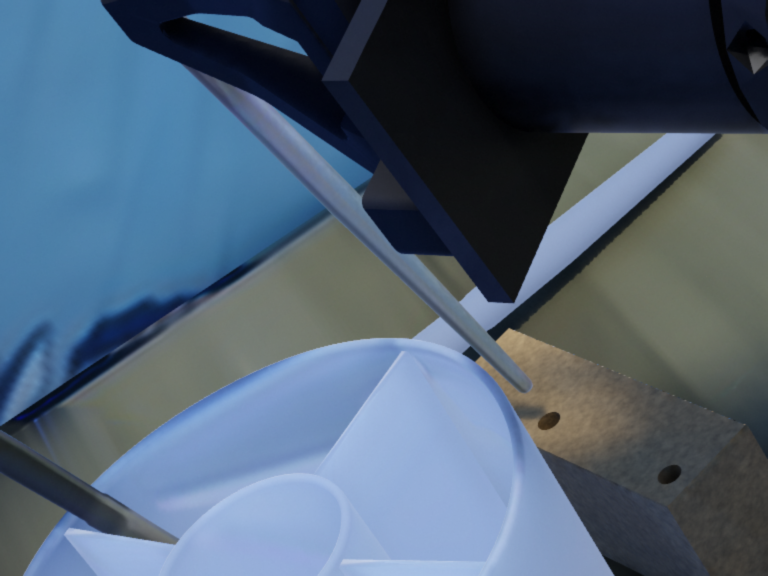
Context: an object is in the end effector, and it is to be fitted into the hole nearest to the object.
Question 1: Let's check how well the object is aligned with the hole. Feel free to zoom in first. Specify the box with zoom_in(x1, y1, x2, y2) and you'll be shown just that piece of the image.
zoom_in(440, 290, 600, 450)
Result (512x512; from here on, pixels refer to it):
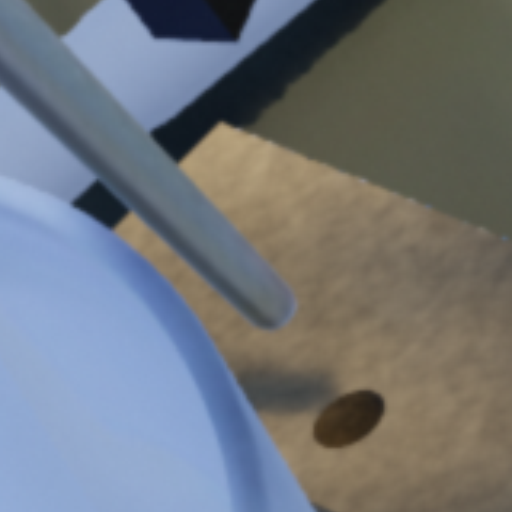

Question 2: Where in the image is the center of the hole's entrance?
(348, 419)

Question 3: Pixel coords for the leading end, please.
(283, 318)

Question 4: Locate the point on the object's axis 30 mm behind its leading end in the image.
(44, 76)

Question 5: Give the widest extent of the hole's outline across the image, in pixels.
80 px

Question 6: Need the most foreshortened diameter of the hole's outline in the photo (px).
47 px

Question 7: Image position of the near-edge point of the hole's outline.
(361, 439)

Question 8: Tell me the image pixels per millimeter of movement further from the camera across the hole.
8.0

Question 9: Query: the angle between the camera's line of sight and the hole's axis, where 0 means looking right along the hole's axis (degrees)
54°

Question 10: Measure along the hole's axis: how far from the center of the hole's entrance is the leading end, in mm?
9.3 mm

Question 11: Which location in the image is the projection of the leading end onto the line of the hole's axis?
(293, 332)

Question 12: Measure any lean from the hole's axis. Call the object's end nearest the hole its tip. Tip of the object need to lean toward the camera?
Yes

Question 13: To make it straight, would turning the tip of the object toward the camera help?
Yes

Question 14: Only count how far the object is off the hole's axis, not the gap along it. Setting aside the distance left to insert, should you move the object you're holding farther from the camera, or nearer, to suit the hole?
Nearer

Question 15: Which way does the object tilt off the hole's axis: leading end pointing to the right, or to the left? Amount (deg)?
right, 10°

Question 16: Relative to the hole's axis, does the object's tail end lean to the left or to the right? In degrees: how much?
left, 10°

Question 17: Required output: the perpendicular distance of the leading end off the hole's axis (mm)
2.2 mm
